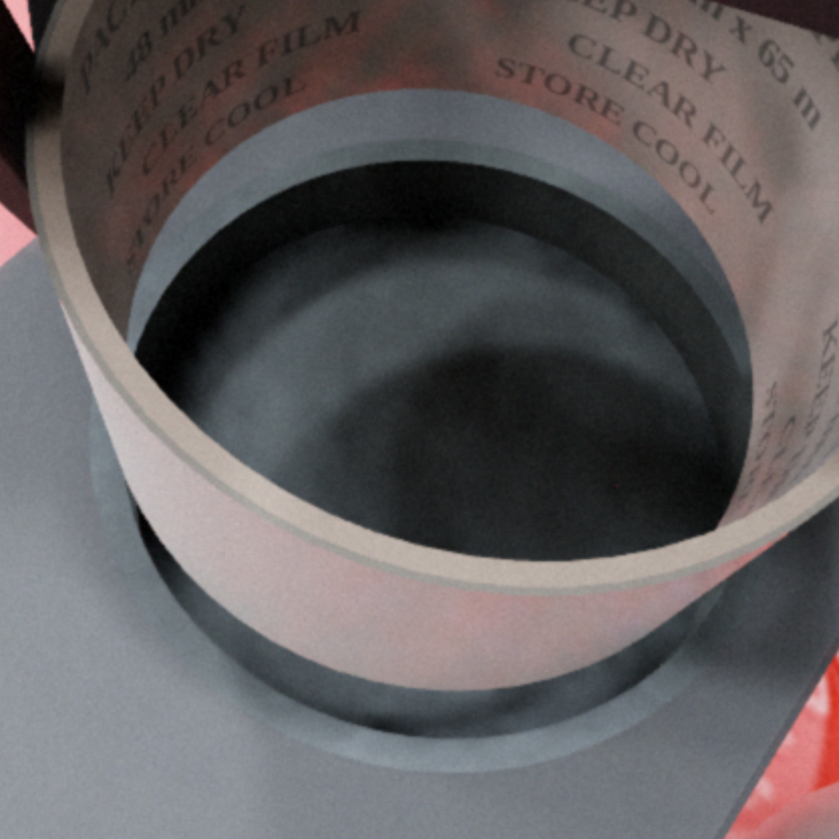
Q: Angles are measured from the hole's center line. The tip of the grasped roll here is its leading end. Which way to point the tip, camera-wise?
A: Toward the camera.

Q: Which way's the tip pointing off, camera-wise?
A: Away from the camera.

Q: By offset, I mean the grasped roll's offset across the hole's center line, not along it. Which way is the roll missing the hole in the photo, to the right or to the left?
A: It's missing it to the left.

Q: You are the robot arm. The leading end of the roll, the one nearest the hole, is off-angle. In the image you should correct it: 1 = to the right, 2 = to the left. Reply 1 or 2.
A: 1

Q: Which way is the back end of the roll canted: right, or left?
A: It's canted right.
